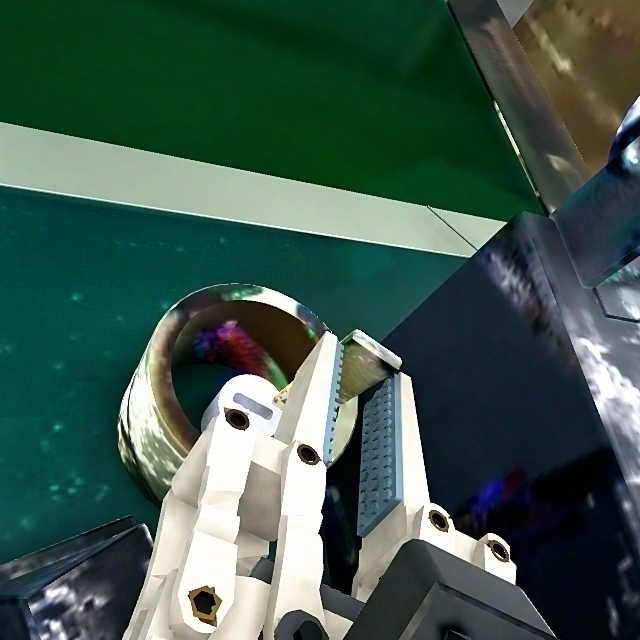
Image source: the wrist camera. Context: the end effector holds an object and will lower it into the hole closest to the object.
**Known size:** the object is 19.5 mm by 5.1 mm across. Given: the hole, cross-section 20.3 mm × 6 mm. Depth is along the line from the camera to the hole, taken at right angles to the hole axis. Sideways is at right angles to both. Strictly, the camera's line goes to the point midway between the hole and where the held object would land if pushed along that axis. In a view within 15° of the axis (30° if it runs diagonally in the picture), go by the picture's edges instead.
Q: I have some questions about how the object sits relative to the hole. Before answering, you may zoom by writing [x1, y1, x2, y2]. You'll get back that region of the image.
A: [150, 240, 390, 480]
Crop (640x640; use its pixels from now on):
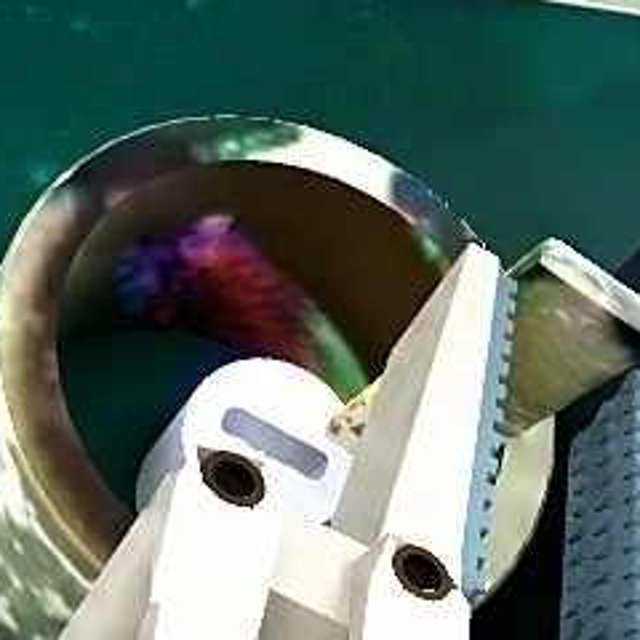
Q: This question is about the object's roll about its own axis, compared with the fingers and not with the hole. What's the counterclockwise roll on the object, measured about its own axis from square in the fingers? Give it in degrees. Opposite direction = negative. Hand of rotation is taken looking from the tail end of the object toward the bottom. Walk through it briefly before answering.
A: Across its bottom, its midline runs from (325, 424) to (423, 489)
Square in the fingers, that would run from (323, 430) to (426, 483)
So it's rolled about 7° clockwise
Final answer: -7
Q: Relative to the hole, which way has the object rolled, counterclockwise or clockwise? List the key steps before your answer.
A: Across its bottom, its midline runs from (325, 424) to (423, 489)
Matched to the hole, that would run from (323, 429) to (425, 484)
So it's rolled about 5° clockwise
Final answer: clockwise
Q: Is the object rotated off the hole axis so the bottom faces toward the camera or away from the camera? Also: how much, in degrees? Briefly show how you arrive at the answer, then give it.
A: If it were straight, the object would be seen about 34° from end-on
It's seen about 25° from end-on
Its tail end leans 34 - 25 = 9° toward the camera, so its bottom points away from the camera
Final answer: away, 9 degrees
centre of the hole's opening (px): (274, 442)
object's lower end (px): (375, 457)
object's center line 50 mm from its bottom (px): (502, 366)
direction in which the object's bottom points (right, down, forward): [-0.39, 0.38, 0.84]
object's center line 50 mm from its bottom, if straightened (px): (518, 316)
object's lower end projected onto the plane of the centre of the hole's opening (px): (328, 502)
